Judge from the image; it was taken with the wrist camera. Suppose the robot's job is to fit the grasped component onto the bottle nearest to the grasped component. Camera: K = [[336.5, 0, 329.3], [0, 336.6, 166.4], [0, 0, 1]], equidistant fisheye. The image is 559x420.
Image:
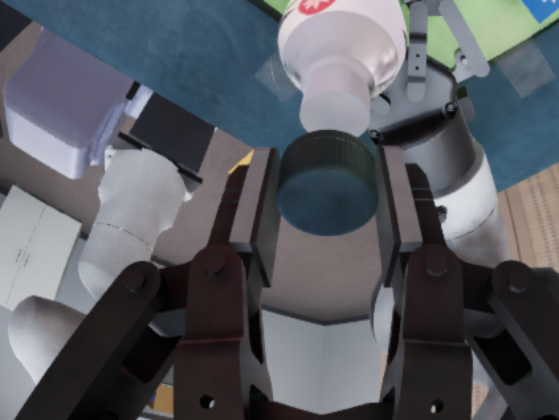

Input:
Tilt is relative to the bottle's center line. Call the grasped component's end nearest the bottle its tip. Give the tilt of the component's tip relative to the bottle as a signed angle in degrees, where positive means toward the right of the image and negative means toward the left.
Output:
-3°
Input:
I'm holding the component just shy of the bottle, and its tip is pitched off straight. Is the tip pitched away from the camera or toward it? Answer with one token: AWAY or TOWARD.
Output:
AWAY
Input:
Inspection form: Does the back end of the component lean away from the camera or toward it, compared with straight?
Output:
The back end leans 13° toward the camera.
